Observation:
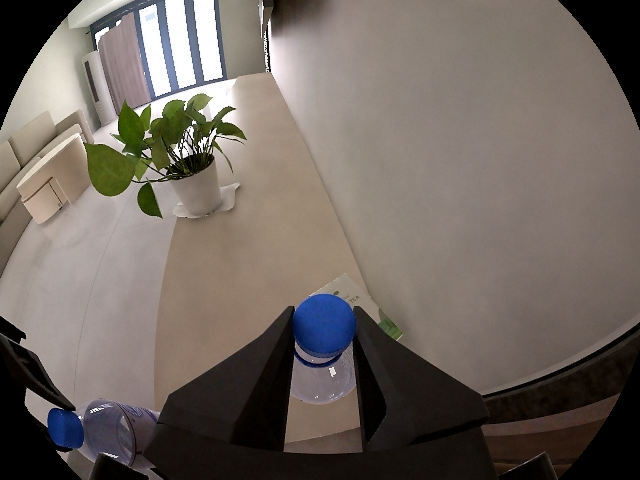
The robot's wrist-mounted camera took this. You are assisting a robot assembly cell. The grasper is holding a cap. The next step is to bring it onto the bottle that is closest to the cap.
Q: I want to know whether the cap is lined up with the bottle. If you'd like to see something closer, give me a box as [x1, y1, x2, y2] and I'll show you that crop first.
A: [280, 290, 390, 400]
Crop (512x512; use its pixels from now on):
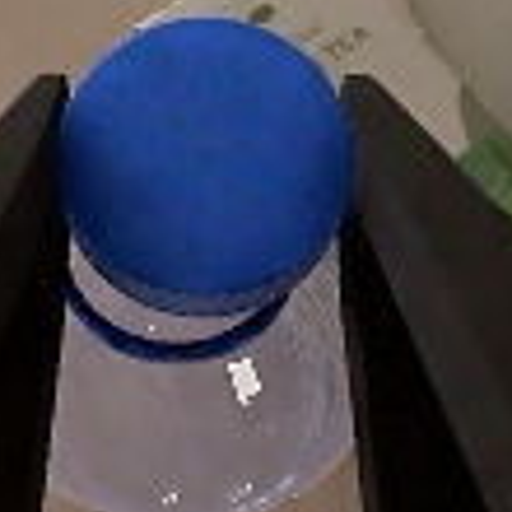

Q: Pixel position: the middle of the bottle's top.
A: [175, 208]

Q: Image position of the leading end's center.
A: [203, 181]

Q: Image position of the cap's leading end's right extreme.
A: [344, 180]

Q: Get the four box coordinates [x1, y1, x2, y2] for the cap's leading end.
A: [63, 53, 344, 318]

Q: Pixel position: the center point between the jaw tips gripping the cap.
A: [204, 118]

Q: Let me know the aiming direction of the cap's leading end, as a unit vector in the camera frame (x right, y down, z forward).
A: [0.00, 0.59, 0.80]

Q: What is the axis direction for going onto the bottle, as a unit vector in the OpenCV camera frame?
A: [0.00, 0.66, 0.75]

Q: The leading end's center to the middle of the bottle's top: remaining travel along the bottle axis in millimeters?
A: 4 mm

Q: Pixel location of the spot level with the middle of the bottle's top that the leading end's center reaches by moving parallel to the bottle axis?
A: [203, 194]

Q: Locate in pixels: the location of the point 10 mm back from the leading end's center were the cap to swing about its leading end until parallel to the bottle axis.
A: [205, 148]

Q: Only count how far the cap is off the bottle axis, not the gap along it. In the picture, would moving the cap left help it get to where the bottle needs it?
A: Yes

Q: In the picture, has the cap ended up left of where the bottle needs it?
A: No

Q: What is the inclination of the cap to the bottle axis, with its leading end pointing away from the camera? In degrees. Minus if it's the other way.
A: 5

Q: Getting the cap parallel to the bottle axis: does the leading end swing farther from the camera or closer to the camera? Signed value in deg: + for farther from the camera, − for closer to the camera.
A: -5

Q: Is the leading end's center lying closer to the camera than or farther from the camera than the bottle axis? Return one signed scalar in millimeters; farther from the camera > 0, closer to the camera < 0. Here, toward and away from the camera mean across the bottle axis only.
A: 2

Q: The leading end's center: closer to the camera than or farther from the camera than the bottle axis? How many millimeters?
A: Farther, 2 mm

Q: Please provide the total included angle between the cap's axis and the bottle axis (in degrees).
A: 5°
